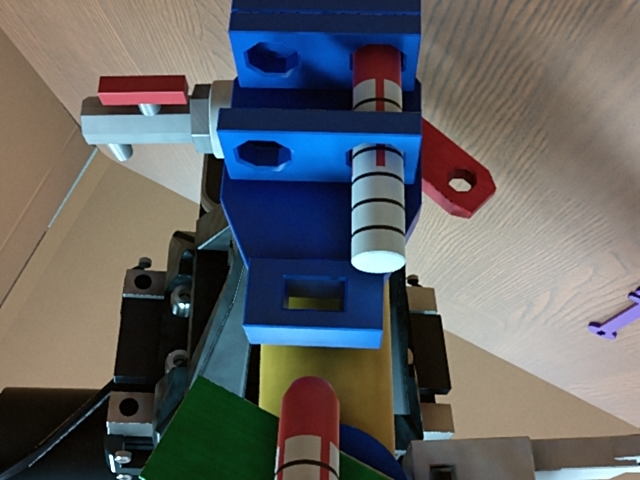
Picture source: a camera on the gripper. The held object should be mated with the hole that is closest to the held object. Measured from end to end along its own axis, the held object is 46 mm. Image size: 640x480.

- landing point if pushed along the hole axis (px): (319, 157)
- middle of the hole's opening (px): (264, 155)
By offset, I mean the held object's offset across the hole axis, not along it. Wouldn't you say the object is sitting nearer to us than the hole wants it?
Yes
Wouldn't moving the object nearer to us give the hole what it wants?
No
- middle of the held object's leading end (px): (310, 389)
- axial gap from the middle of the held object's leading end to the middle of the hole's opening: 41.8 mm
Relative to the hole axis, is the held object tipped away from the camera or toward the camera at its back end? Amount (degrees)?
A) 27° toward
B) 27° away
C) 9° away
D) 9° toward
A
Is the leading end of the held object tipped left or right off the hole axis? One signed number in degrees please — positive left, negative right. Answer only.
-1
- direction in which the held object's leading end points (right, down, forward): [0.03, -0.64, 0.77]
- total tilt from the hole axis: 27°
